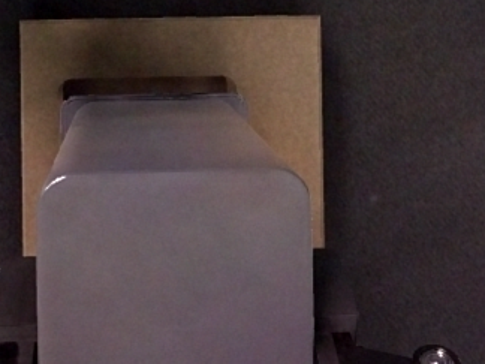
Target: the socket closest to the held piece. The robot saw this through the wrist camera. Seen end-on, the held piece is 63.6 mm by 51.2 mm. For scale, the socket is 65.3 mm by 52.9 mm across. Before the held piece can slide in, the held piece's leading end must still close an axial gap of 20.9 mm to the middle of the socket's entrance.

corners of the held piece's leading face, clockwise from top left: (60, 95), (247, 91), (250, 322), (63, 329)
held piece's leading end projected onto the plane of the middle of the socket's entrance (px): (153, 195)
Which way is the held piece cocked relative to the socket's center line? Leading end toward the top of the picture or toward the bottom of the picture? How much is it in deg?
0°
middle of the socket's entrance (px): (149, 188)
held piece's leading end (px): (156, 209)
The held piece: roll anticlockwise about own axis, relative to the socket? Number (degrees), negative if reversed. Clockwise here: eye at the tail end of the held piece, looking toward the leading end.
0
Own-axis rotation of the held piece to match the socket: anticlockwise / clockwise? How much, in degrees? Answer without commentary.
0°
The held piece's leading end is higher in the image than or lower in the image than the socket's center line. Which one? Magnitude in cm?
lower, 0.23 cm
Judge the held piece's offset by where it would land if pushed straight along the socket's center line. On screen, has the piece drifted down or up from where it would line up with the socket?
Down
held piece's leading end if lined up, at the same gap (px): (151, 201)
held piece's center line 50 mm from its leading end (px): (162, 252)
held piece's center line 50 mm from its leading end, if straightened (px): (163, 252)
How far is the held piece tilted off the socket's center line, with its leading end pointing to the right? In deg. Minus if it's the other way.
0
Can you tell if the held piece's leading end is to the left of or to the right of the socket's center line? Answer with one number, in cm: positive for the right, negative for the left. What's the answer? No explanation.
+0.12
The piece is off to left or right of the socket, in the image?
Right
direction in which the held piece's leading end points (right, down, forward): [-0.07, 0.01, 1.00]
